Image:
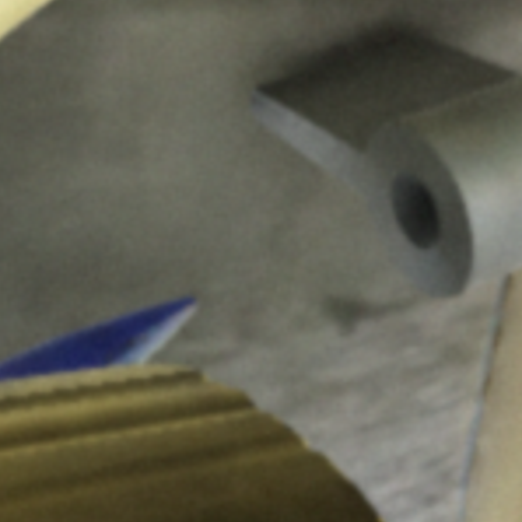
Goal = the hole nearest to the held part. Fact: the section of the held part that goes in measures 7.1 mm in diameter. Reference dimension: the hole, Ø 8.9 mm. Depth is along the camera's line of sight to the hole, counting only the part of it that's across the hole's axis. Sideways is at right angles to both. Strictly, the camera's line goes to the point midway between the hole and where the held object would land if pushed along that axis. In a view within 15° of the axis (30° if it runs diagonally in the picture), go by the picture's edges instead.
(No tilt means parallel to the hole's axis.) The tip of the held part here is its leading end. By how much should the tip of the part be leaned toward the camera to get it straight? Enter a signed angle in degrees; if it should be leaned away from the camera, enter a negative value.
26.9°

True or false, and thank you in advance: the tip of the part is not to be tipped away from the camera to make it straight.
True

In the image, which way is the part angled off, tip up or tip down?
Tip up

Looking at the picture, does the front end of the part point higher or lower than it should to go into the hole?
higher
